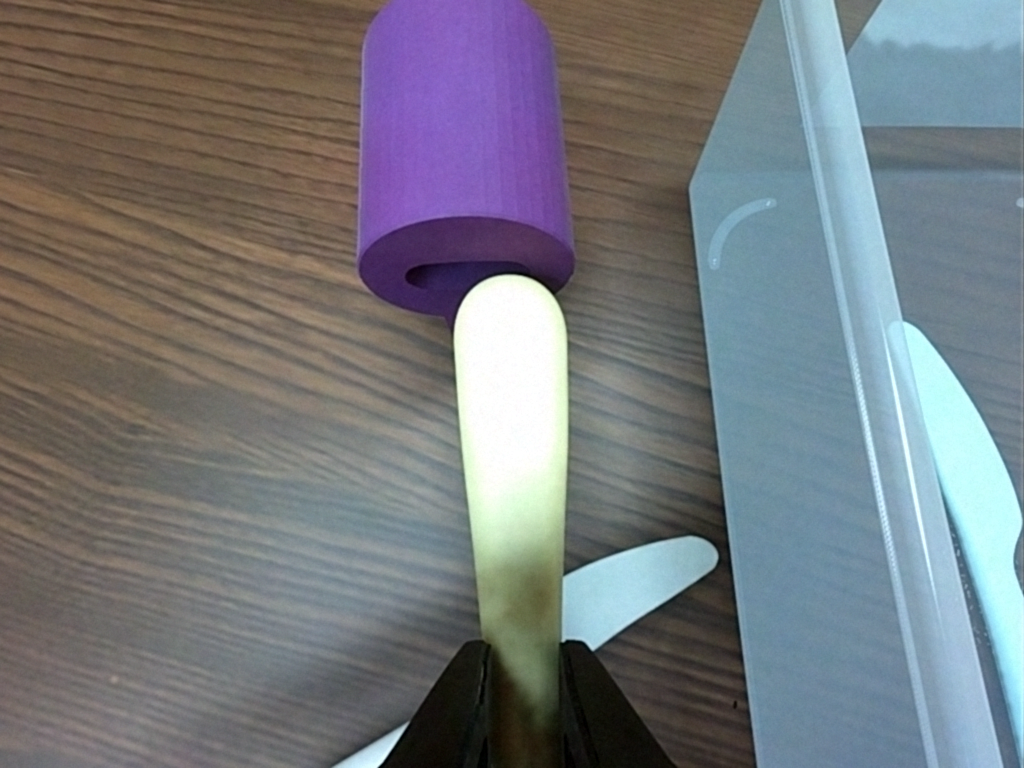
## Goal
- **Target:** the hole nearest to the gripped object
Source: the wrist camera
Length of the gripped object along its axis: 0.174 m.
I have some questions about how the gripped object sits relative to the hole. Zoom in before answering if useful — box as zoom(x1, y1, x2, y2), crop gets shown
zoom(170, 80, 780, 690)
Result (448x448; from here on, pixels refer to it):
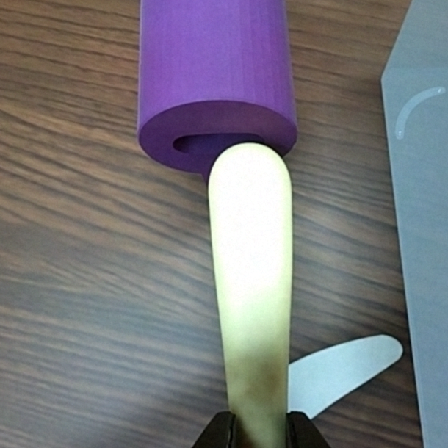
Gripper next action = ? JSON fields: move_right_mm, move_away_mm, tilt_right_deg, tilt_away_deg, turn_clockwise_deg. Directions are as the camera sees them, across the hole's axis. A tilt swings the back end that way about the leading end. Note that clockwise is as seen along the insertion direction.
{"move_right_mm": -8.3, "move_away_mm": 3.5, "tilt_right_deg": 1, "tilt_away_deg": 1, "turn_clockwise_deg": 0}
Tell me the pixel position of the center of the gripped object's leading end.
[247, 145]
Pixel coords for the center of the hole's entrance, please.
[218, 144]
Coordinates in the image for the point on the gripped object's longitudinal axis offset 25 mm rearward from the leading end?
[251, 230]
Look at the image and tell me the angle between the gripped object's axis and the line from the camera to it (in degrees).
62
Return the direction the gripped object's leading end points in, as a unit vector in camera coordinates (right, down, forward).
[-0.05, -0.96, 0.29]
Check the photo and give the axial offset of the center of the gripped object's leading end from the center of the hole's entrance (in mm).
2
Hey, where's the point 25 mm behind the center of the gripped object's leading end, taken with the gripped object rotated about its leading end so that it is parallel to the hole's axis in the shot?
[252, 230]
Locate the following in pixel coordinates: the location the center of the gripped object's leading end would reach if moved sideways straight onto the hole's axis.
[219, 151]
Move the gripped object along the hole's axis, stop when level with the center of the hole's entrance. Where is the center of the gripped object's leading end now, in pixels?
[247, 137]
